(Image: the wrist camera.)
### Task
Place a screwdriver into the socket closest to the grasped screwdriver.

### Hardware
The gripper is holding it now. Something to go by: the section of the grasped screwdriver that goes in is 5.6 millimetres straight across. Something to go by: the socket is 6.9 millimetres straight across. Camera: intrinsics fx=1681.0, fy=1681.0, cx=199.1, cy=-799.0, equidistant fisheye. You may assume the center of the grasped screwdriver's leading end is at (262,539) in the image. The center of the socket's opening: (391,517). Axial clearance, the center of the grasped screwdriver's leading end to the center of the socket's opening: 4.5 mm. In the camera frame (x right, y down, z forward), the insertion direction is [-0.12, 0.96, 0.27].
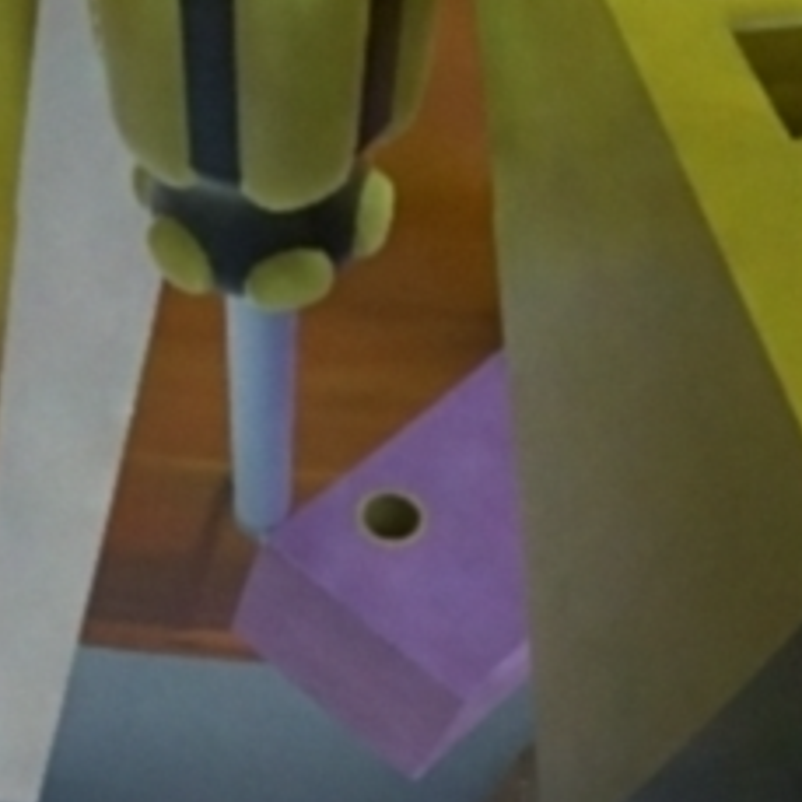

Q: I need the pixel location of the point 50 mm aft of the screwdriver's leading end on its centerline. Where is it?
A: (262,376)
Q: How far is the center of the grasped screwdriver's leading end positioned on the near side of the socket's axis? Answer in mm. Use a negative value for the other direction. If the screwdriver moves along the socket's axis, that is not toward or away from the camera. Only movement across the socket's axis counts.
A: +11.1
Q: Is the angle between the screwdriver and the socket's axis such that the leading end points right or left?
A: right
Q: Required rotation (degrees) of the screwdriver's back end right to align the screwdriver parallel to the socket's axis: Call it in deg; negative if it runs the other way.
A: +4
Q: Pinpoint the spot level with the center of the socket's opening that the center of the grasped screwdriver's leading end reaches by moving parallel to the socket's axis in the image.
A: (256,556)
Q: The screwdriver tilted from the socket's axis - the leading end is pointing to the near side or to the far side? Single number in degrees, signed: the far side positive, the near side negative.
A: +13
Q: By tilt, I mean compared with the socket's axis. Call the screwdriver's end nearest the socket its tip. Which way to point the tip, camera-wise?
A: Toward the camera.
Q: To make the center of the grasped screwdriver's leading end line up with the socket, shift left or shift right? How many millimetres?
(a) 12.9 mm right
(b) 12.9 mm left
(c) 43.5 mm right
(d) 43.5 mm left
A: a
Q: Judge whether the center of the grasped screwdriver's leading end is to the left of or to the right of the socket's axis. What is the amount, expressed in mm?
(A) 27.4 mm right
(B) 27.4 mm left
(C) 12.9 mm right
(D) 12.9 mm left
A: D
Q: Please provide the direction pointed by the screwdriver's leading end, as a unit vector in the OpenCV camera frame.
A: [0.03, 0.89, 0.45]
